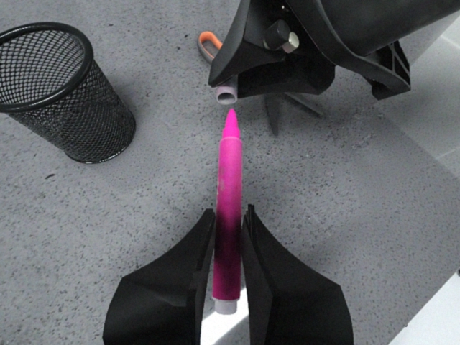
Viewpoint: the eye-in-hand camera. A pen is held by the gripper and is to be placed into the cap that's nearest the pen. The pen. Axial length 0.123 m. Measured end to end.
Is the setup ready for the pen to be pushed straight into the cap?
Not yet. Move the pen 4 mm to the left. Then slide it straight in.
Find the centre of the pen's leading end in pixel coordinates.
[232, 109]
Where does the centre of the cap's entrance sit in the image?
[226, 98]
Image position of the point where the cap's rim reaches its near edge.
[226, 92]
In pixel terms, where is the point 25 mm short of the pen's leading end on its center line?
[231, 141]
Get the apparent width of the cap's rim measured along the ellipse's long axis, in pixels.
17
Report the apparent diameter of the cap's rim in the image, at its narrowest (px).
11
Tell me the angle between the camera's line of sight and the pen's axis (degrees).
56
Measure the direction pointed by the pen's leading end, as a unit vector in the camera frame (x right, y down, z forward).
[0.03, -0.95, 0.31]
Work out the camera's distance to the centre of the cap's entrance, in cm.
16.3 cm
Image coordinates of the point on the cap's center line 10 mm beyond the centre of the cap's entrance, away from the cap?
[226, 110]
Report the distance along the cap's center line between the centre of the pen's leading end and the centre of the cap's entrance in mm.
10 mm
